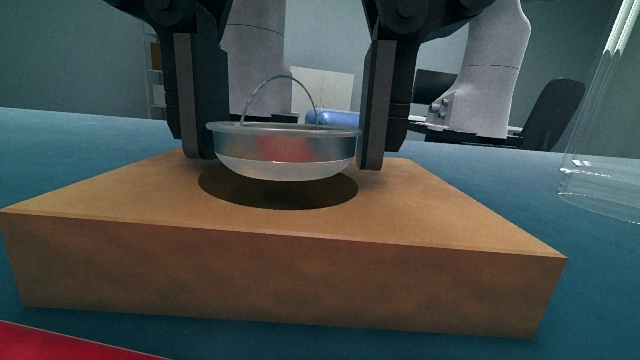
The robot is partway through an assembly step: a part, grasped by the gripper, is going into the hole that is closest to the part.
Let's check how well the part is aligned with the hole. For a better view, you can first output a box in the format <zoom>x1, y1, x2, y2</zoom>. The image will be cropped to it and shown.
<zoom>120, 30, 430, 340</zoom>
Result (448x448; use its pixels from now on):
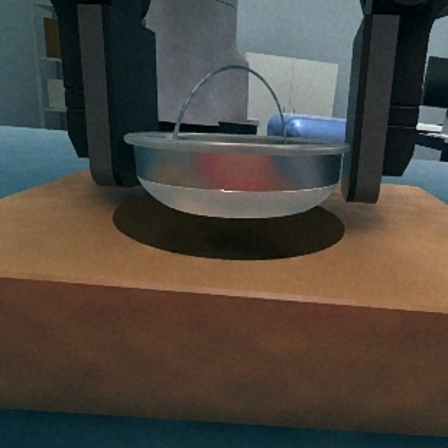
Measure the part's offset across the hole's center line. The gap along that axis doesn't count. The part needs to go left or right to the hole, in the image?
Left
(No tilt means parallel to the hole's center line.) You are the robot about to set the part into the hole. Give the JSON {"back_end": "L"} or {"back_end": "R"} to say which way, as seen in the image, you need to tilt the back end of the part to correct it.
{"back_end": "R"}
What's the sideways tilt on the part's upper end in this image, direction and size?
Left, 2.7°
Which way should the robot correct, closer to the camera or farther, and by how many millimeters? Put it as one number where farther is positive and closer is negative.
-4.7 mm
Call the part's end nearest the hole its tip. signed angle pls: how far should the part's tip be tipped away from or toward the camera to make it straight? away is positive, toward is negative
+3.6°
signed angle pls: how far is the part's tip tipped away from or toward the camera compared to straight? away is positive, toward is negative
-3.6°
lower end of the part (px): [240, 201]
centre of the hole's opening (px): [234, 214]
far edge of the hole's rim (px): [236, 188]
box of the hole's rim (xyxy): [113, 187, 344, 260]
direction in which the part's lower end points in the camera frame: [-0.05, 0.97, 0.24]
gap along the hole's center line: 2.0 mm
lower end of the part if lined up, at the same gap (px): [235, 206]
